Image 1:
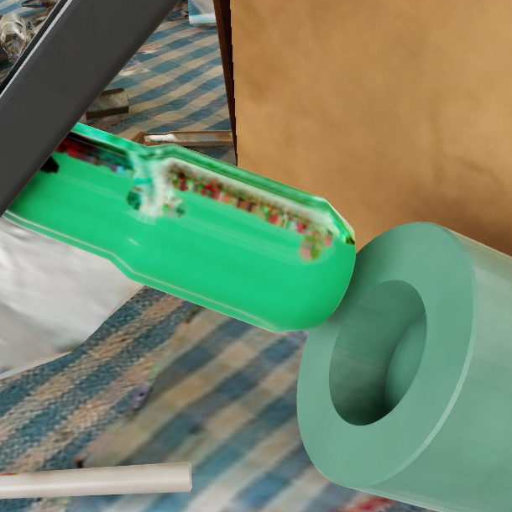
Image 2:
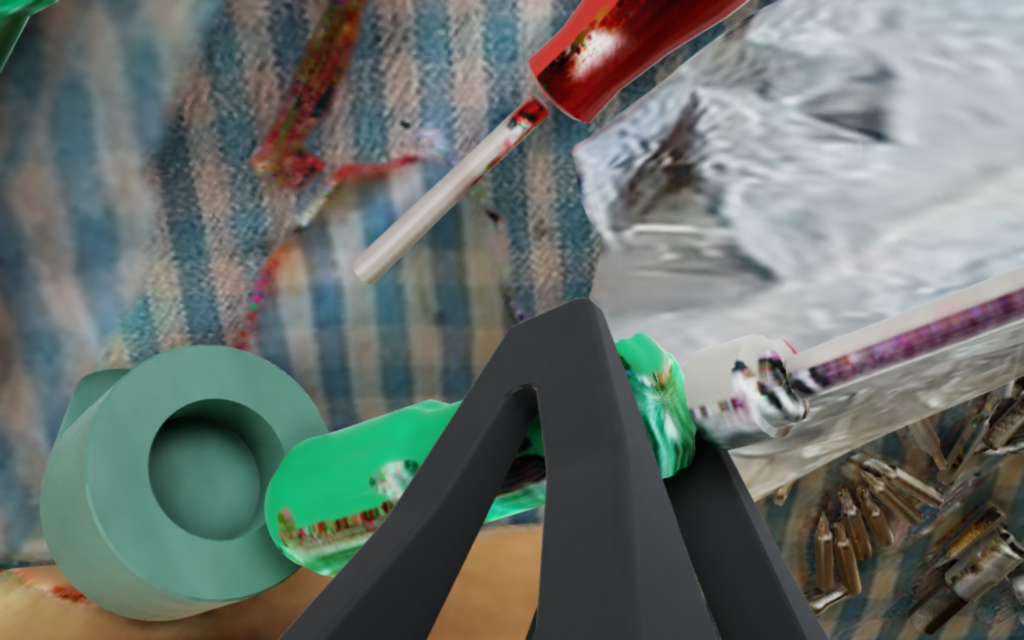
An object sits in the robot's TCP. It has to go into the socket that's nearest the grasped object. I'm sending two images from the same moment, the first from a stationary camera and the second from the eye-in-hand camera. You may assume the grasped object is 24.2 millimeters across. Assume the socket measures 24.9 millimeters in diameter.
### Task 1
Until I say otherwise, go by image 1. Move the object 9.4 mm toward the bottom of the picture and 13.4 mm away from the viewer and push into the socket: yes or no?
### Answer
No. That move goes the wrong way. Swing the object's rear end 12 degrees toward the viewer, pivoting on its leading end. Move the object 9.4 mm toward the bottom of the picture and 13.4 mm toward the viewer. Then guide it straight in.

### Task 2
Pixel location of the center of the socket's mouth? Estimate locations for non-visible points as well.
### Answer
(374, 352)

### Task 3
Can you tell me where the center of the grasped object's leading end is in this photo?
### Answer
(336, 278)

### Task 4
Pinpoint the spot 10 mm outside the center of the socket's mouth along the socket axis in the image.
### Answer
(325, 335)

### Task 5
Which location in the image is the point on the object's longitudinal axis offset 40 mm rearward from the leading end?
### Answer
(117, 202)

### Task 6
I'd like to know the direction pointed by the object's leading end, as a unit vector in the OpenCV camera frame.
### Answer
[0.93, 0.28, 0.24]

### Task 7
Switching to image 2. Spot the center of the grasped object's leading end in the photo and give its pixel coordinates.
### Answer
(305, 514)

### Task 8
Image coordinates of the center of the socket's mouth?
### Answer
(220, 468)

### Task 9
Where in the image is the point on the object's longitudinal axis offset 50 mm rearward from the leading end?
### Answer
(511, 445)

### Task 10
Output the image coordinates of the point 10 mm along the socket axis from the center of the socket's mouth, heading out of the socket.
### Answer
(242, 455)

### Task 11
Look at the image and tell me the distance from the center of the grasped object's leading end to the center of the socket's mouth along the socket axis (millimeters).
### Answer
3.8 mm

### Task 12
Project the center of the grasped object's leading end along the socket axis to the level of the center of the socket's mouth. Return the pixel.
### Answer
(296, 518)

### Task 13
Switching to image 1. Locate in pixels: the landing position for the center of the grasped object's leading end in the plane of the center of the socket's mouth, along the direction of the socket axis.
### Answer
(353, 285)

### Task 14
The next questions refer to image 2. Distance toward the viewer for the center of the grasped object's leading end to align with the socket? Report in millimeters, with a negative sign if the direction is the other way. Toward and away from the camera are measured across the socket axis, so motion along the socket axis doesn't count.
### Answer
8.8

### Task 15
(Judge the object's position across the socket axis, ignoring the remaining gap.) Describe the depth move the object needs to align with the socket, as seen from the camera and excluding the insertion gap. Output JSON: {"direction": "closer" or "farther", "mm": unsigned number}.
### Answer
{"direction": "closer", "mm": 8.8}
